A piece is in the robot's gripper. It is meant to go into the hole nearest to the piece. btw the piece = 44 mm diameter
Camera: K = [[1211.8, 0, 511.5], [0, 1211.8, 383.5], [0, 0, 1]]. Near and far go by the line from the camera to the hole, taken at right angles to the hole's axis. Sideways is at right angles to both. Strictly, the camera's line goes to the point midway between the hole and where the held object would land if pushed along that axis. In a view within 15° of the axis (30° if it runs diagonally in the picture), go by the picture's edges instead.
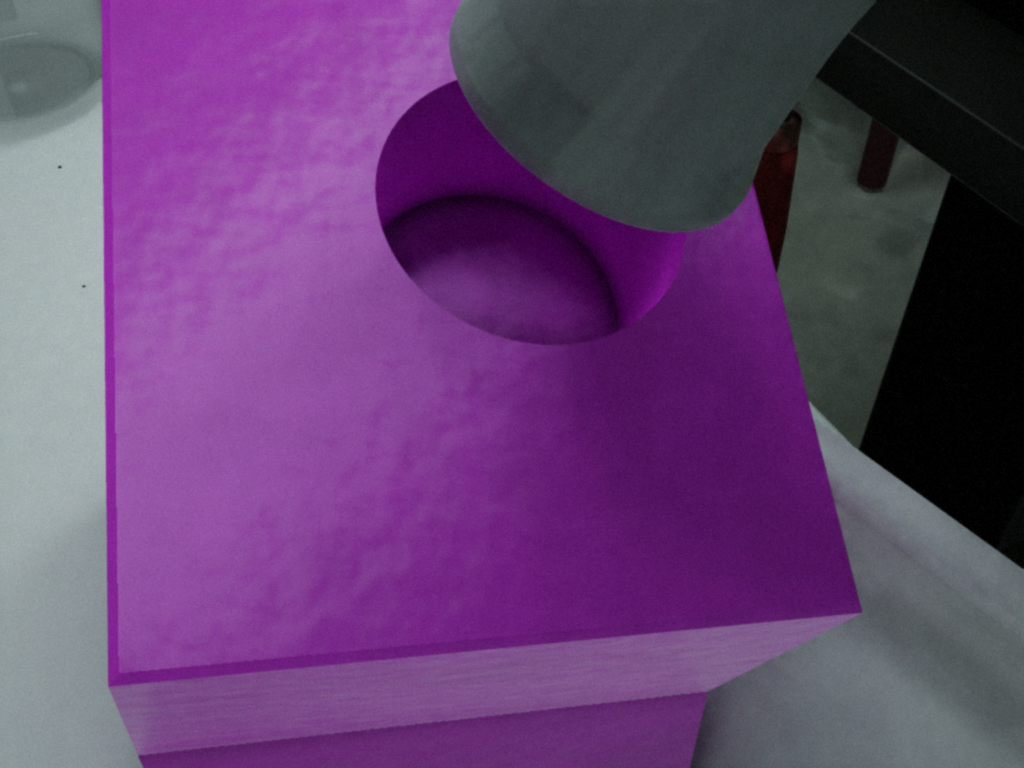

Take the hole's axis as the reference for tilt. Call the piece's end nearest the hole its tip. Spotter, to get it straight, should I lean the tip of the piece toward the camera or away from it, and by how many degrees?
Away from the camera, 18°
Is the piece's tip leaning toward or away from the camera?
It's leaning toward the camera.
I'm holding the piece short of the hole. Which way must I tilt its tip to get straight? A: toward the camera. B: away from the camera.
B
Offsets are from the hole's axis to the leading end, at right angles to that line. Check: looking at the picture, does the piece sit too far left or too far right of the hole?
Too far right
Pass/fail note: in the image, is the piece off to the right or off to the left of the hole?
Off to the right
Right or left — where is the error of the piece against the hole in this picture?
Right
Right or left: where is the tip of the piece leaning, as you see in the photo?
left
